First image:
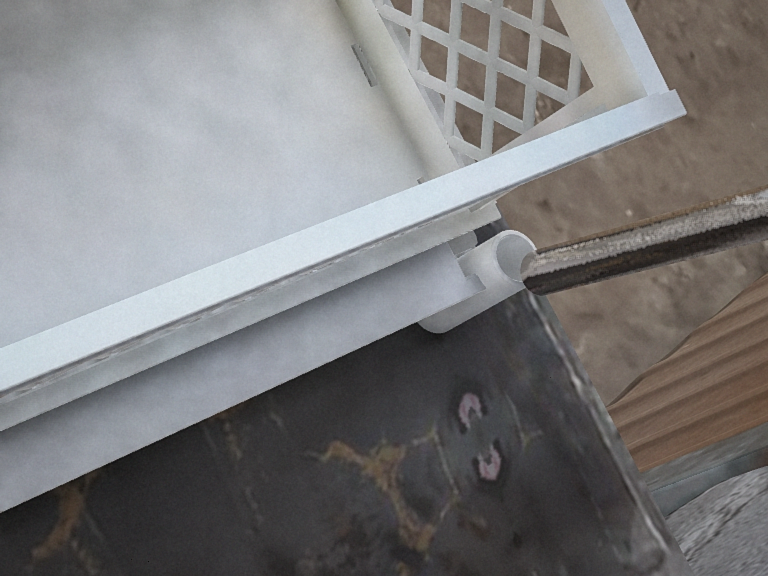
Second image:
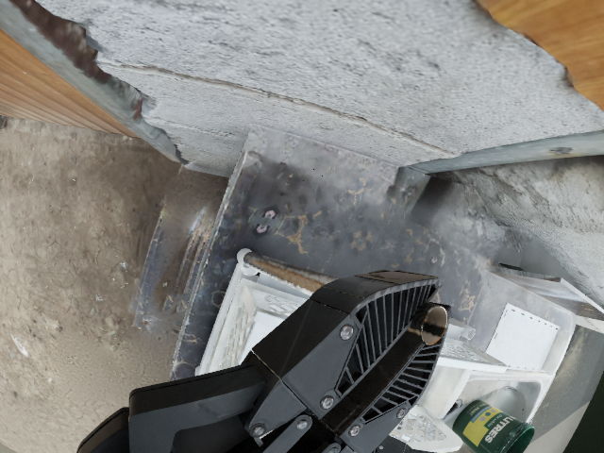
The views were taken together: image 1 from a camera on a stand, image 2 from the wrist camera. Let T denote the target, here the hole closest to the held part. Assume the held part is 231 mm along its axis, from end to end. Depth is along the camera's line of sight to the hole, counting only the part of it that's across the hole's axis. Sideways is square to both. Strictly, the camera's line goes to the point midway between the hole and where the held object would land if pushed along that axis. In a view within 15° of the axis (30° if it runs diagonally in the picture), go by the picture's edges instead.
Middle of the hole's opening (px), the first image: [516, 257]
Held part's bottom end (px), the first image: [539, 272]
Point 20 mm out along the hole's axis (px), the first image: [551, 237]
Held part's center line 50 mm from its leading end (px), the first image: [626, 249]
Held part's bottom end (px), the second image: [250, 259]
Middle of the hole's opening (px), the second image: [250, 266]
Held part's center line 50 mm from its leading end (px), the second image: [267, 265]
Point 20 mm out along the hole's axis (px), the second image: [252, 271]
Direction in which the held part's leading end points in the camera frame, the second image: [-0.44, -0.01, 0.90]
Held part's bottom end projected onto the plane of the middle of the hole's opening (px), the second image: [250, 258]
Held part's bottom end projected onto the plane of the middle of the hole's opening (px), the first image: [534, 275]

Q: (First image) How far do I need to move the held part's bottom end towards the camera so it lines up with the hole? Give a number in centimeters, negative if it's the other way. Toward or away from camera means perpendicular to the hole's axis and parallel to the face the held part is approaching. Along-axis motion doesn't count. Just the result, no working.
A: 0.27

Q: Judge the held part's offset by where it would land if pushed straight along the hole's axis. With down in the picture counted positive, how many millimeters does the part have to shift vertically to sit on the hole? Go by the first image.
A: -8.2 mm

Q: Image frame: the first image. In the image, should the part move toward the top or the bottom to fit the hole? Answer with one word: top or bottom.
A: top

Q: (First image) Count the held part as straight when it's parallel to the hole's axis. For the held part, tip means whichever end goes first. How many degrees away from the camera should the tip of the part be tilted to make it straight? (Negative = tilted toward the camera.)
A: -8°

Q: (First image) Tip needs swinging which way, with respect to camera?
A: Toward the camera.

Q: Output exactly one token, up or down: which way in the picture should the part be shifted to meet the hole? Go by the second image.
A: down

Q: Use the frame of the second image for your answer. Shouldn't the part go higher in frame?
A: No
